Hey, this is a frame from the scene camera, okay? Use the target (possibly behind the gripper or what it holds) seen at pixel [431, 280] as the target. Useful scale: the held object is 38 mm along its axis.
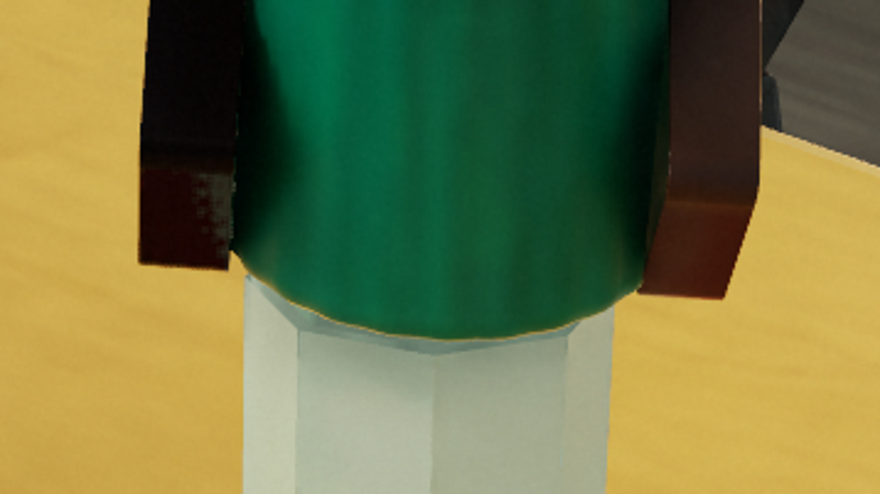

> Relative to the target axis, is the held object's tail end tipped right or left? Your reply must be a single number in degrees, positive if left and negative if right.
-1
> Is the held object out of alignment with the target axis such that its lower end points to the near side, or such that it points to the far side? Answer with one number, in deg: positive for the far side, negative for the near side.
7
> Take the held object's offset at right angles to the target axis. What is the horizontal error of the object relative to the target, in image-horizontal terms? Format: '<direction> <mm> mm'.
right 0.9 mm
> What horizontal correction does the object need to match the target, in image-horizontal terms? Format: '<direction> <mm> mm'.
left 0.9 mm
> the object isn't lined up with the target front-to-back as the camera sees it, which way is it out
forward, toward the camera
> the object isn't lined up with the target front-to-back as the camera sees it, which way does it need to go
back, away from the camera
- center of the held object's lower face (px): (443, 235)
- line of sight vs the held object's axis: 60 deg
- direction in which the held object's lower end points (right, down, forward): [-0.10, 0.83, 0.55]
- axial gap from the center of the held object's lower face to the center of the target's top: 6.1 mm
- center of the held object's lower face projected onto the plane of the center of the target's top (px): (440, 308)
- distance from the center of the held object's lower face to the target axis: 5.6 mm
